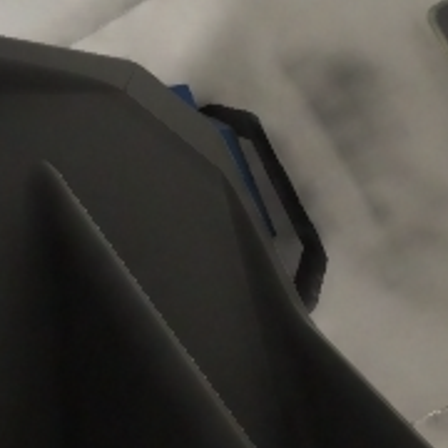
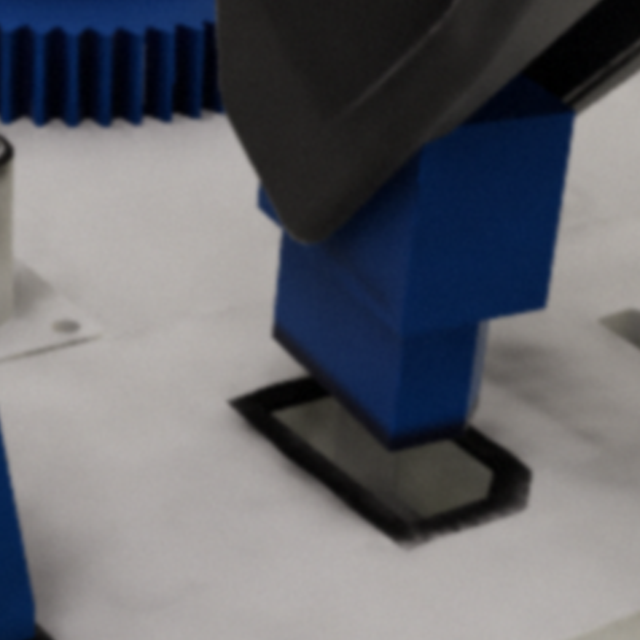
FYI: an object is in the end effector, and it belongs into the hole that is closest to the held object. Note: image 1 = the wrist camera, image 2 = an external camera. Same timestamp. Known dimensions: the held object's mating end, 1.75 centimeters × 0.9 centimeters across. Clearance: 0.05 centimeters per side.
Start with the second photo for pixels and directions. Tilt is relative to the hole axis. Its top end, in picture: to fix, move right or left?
left
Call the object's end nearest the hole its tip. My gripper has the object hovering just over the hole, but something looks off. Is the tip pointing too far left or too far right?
Too far left.
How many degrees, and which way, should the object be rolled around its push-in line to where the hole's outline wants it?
5° counterclockwise.
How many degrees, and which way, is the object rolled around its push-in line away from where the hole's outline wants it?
5° clockwise.
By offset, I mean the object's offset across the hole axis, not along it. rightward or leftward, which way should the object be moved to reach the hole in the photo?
rightward
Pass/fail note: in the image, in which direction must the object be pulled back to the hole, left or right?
Right
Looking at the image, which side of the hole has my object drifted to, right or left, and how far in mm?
Left, 0.9 mm
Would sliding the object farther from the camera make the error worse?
Yes
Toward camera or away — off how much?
2.1 mm away from the camera.
